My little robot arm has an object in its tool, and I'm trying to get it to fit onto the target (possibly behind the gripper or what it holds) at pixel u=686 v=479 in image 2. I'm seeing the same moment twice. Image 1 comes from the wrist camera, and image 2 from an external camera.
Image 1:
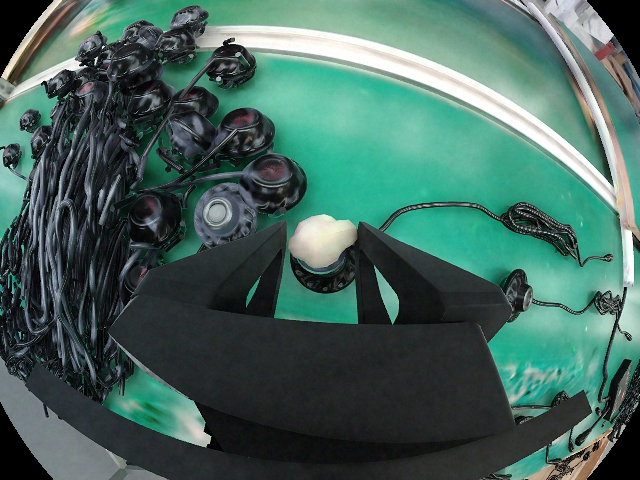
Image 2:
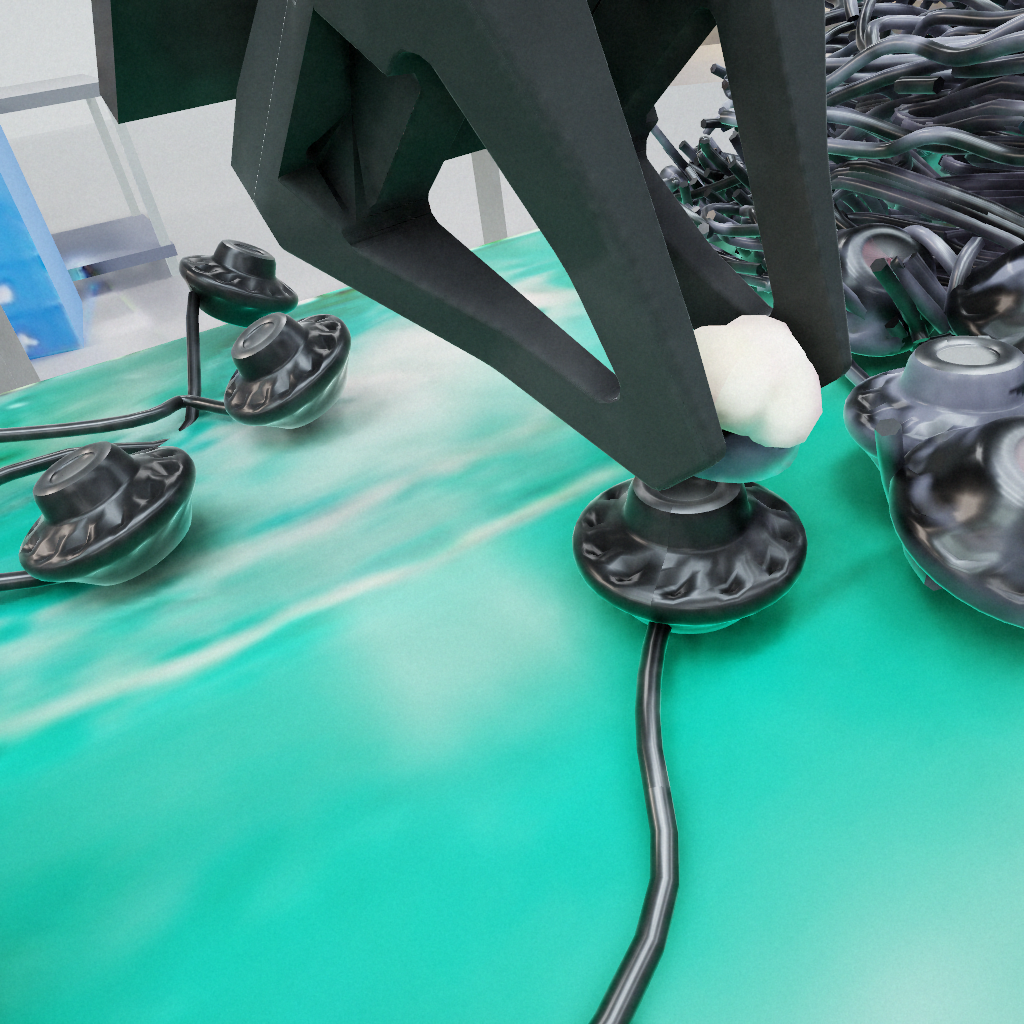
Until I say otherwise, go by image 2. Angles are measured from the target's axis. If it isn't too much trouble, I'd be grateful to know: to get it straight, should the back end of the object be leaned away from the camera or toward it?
Away

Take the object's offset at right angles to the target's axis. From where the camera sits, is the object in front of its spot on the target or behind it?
behind

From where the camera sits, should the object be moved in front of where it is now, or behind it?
in front

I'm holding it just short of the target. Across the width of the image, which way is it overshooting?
To the right.

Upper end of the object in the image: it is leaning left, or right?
right

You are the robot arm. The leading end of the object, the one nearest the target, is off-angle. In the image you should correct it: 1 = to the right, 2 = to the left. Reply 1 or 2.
1

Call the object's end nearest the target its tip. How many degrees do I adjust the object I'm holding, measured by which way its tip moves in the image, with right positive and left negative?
9.0°
